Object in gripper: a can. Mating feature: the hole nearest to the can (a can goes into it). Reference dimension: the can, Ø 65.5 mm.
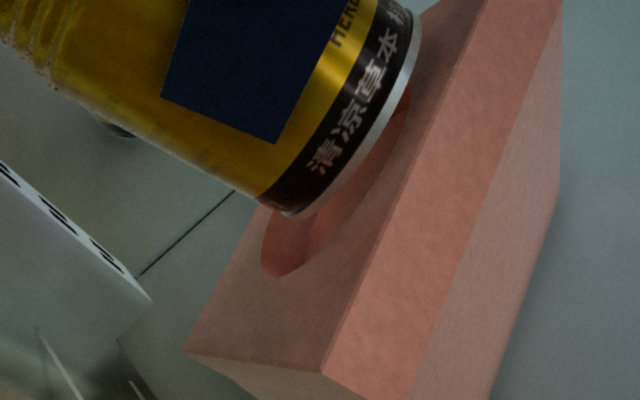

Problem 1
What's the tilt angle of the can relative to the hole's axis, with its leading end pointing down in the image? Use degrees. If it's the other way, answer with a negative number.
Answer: -4

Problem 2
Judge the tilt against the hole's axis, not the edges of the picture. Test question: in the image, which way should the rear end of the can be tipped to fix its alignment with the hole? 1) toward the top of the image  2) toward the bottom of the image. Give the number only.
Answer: 1

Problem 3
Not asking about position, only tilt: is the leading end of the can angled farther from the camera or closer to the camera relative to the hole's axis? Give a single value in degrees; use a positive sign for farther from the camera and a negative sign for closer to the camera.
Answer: -1

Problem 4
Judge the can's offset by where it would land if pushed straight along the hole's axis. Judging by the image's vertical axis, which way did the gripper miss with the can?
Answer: Up

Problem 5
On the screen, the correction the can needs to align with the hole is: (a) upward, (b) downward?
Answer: (b) downward

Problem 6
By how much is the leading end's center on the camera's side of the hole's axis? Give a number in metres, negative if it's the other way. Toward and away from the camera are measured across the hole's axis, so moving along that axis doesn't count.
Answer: 0.0012

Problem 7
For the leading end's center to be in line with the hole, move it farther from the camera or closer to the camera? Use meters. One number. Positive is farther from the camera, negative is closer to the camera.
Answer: 0.0012

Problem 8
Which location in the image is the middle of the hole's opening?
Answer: (330, 171)

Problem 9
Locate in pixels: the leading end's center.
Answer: (349, 117)

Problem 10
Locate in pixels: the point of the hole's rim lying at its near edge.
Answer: (362, 200)

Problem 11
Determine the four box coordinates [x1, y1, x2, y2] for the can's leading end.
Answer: [287, 13, 422, 221]

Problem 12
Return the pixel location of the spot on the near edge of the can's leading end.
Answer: (381, 133)

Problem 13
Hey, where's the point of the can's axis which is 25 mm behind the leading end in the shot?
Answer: (271, 69)

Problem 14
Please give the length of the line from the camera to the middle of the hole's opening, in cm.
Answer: 19.3 cm

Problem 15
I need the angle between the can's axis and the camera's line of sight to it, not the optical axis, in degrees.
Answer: 75

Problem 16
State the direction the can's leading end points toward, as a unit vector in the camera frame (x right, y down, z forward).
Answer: [0.84, 0.47, 0.28]

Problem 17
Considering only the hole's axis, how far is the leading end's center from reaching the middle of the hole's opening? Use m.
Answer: 0.0050 m

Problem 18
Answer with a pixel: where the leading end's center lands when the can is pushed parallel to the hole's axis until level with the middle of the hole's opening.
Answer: (362, 127)
